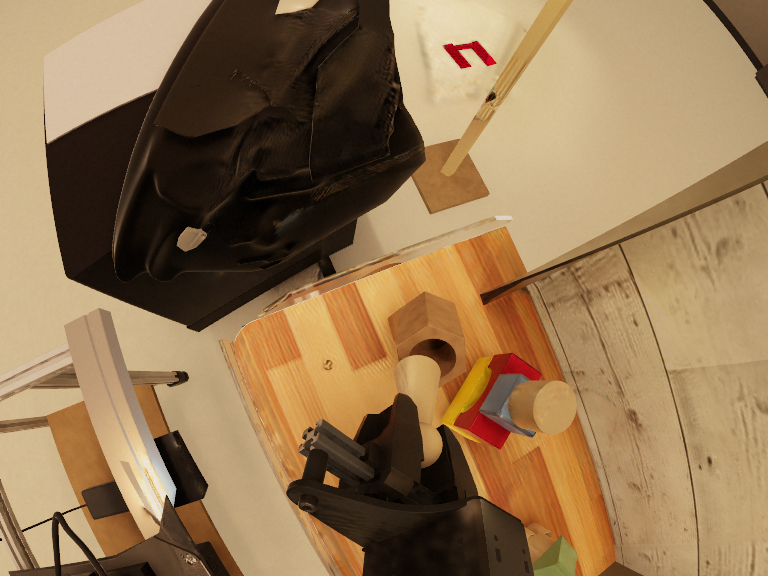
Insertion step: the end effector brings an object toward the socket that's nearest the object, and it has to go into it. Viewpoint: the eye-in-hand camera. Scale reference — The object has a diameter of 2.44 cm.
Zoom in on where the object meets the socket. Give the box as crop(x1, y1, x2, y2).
crop(350, 280, 480, 410)
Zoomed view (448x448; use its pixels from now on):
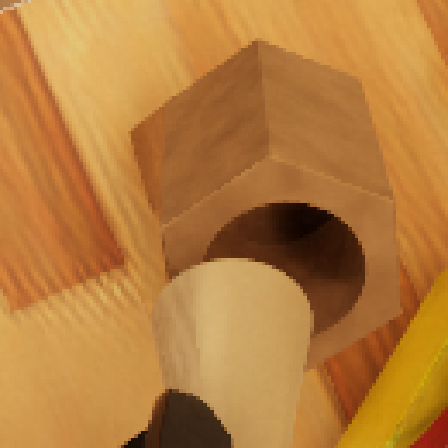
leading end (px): (231, 321)
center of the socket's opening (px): (283, 274)
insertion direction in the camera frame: [0.06, -0.36, 0.93]
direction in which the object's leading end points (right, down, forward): [0.06, -0.43, 0.90]
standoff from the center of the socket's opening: 15.6 mm
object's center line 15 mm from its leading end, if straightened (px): (233, 380)
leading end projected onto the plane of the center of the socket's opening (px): (229, 268)
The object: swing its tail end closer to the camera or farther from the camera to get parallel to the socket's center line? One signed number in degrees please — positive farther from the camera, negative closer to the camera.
-5
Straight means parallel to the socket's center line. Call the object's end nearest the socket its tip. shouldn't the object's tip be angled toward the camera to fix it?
no
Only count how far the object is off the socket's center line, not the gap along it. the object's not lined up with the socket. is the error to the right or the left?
to the left
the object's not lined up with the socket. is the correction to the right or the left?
to the right
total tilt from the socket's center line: 5°
